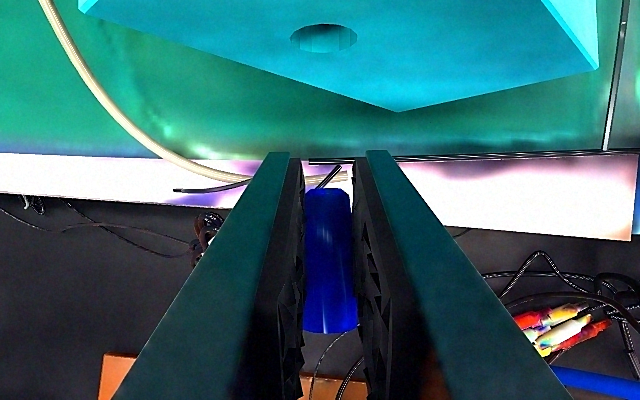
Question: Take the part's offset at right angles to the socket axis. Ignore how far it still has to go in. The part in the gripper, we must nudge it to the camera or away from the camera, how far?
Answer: To the camera, 7.3 mm.
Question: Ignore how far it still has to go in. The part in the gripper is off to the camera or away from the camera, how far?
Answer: Away from the camera, 7.3 mm.
